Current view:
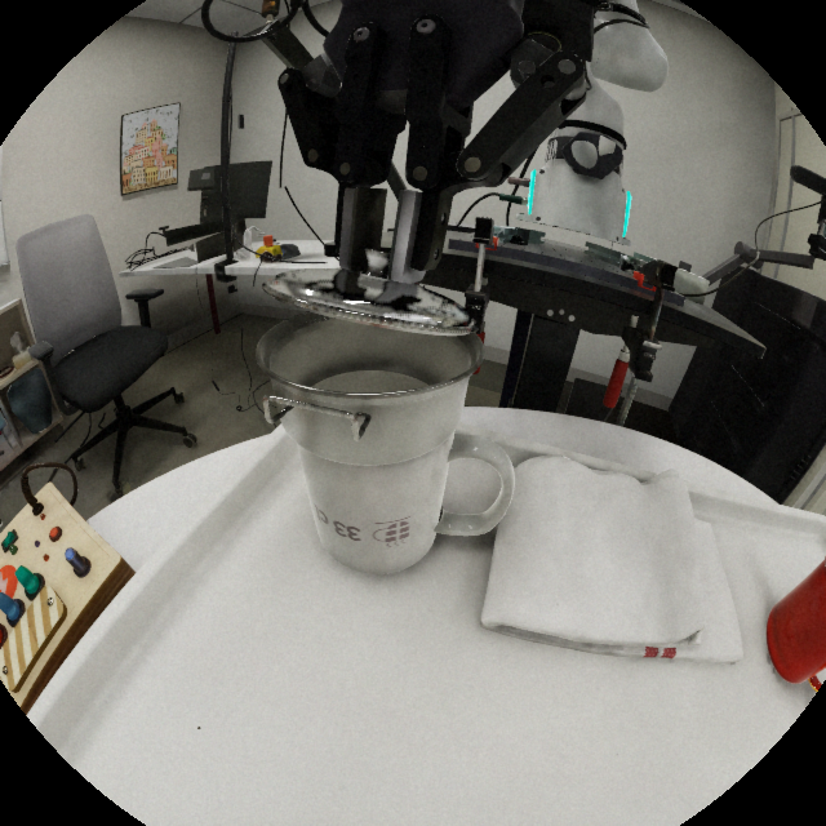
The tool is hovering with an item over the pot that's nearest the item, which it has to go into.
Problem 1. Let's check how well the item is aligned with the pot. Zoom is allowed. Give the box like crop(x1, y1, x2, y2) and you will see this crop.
crop(180, 150, 550, 520)
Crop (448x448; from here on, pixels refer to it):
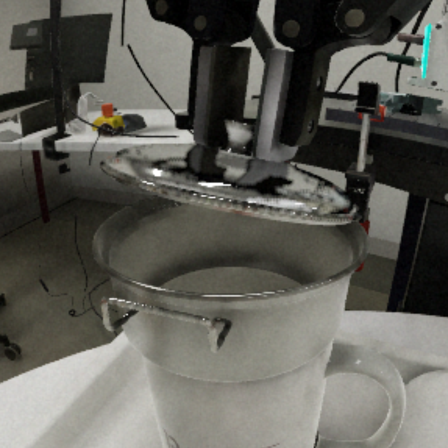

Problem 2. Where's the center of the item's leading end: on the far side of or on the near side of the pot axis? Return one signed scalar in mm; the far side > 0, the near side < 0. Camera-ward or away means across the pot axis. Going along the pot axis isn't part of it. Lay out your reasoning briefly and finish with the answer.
Lower end at (228, 186), pot at (230, 224)
Gap along the axis ≈ 14.3 mm
Pushed straight in, it lands at (228, 224)
Its miss has a component of 0.4 px to the far side
Scale that way ≈ 1.02 px/mm
Offset = 0.4 / 1.02 = 0.4 mm
=> 0.4

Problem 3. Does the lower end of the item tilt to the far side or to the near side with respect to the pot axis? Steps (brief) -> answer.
If it were straight, the item would be seen about 73° from end-on
It's seen about 81° from end-on
Its top leans 81 - 73 = 8° to the far side, so its lower end points to the near side
=> near side

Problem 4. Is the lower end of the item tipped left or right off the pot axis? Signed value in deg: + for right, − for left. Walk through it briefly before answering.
Lower end at (228, 186)
20 mm back along its center line: (241, 131)
If it were straight, that would be at (229, 131)
The difference has a component of 11.5 px right
At about 2.97 px/mm, that's 11.5 / 2.97 = 3.9 mm
Its top leans asin(3.9 / 20) = 11° that way, so its lower end points left
=> -11

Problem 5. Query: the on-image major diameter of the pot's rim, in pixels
265

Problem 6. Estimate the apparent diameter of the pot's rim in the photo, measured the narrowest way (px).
106

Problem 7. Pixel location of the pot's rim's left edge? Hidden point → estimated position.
(102, 228)

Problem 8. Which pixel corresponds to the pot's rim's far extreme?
(230, 186)

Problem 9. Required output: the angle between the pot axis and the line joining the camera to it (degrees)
68

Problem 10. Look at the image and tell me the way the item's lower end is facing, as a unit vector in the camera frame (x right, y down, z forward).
[-0.24, 0.88, 0.42]
